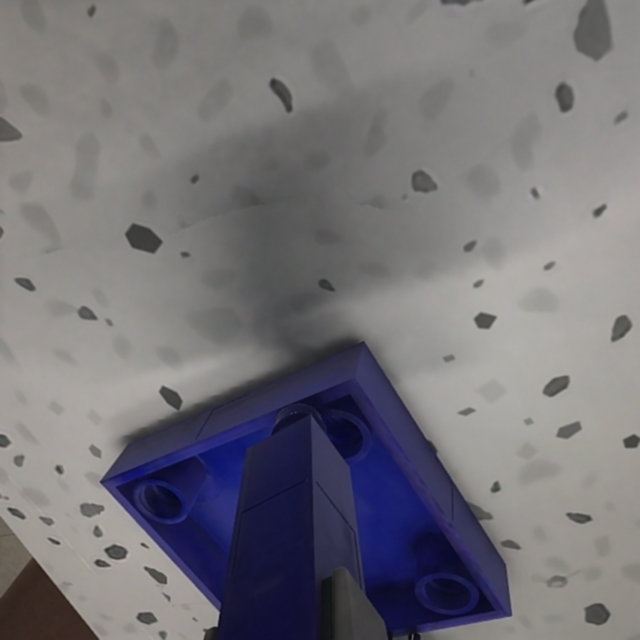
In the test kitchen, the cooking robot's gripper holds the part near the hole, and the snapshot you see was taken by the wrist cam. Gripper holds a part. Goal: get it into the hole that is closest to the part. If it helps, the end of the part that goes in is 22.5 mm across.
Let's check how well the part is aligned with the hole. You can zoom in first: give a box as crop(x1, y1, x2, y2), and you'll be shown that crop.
crop(160, 280, 450, 570)
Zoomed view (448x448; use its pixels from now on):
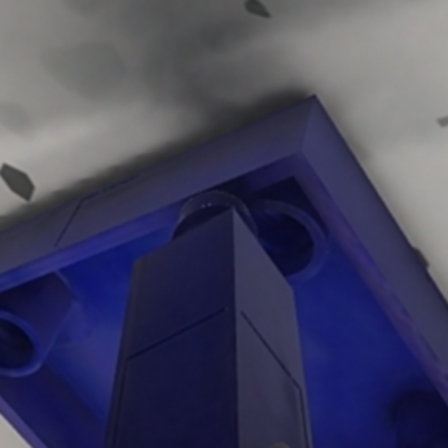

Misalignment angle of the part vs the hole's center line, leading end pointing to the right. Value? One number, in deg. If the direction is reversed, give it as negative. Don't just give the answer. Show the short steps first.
Leading end at [214, 220]
50 mm back along its center line: [212, 340]
If it were straight, that would be at [166, 355]
The difference has a component of 40.9 px to the right
At about 4.32 px/mm, that's 40.9 / 4.32 = 9.5 mm
Its tail end leans asin(9.5 / 50) = 11° that way, so its leading end points to the left
Final answer: -11

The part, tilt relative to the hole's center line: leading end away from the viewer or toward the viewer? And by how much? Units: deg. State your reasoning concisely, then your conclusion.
If it were straight, the part would be seen about 41° from end-on
It's seen about 33° from end-on
Its tail end leans 41 - 33 = 8° toward the viewer, so its leading end points away from the viewer
Final answer: Away, 8°

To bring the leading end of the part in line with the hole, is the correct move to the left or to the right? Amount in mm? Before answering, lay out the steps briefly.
Leading end at [214, 220], hole at [272, 244]
Gap along the axis ≈ 7.8 mm
Pushed straight in, it lands at [220, 204]
Its miss has a component of 61.1 px to the left
Scale that way ≈ 3.39 px/mm
Offset = 61.1 / 3.39 = 18.0 mm
Final answer: Right, 18.0 mm

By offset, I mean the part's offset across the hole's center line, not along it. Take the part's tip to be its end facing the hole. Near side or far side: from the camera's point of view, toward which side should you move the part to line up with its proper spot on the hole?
Far side

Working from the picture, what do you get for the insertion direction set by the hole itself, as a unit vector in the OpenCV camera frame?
[0.19, -0.46, 0.87]

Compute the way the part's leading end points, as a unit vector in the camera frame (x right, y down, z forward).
[-0.03, -0.38, 0.93]
